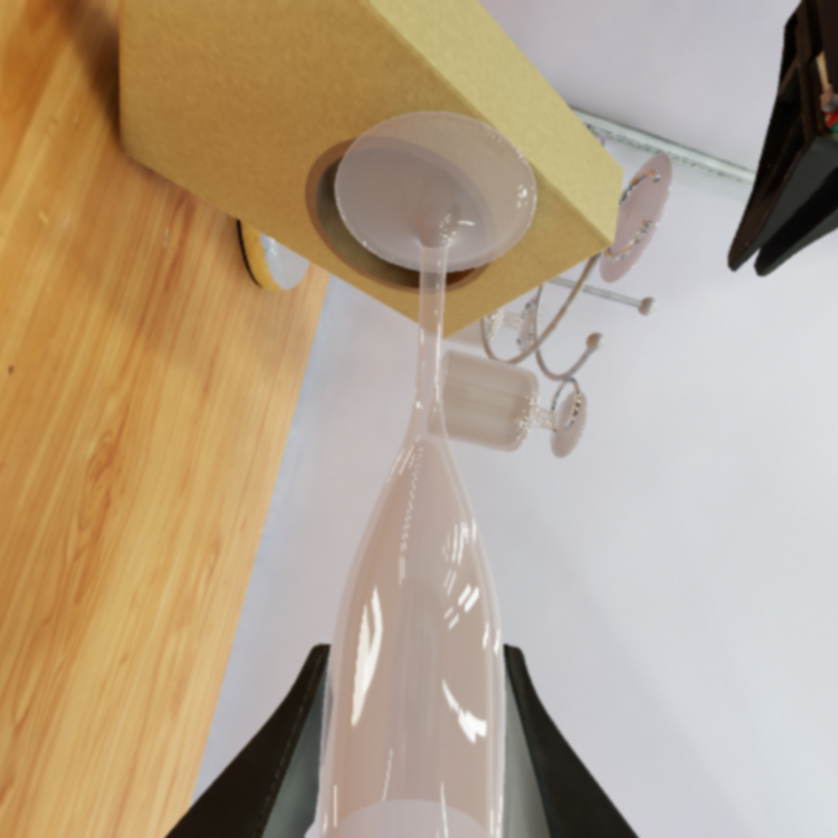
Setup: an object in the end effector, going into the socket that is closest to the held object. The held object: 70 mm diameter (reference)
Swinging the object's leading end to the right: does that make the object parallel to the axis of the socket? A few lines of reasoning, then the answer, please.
Leading end at (435, 205)
50 mm back along its center line: (430, 338)
If it were straight, that would be at (406, 330)
The difference has a component of 25.0 px to the right
At about 2.97 px/mm, that's 25.0 / 2.97 = 8.4 mm
Its tail end leans asin(8.4 / 50) = 10° that way, so its leading end points to the left
Answer: Yes
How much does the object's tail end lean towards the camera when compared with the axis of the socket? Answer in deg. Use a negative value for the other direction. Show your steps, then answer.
Leading end at (435, 205)
50 mm back along its center line: (430, 338)
If it were straight, that would be at (406, 330)
The difference has a component of 2.7 px further from the camera
At about 1.55 px/mm, that's 2.7 / 1.55 = 1.7 mm
Its tail end leans asin(1.7 / 50) = 2° that way, so its leading end points nearer to the camera
Answer: -2
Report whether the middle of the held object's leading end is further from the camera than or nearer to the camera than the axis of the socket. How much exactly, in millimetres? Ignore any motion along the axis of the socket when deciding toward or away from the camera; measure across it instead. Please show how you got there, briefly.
Leading end at (435, 205), socket at (401, 231)
Gap along the axis ≈ 9.6 mm
Pushed straight in, it lands at (440, 182)
Its miss has a component of 58.9 px nearer to the camera
Scale that way ≈ 2.02 px/mm
Offset = 58.9 / 2.02 = 29.2 mm
Answer: Nearer, 29.2 mm
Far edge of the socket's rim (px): (391, 282)
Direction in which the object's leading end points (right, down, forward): [0.04, -0.99, 0.12]
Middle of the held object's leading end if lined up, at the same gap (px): (396, 250)
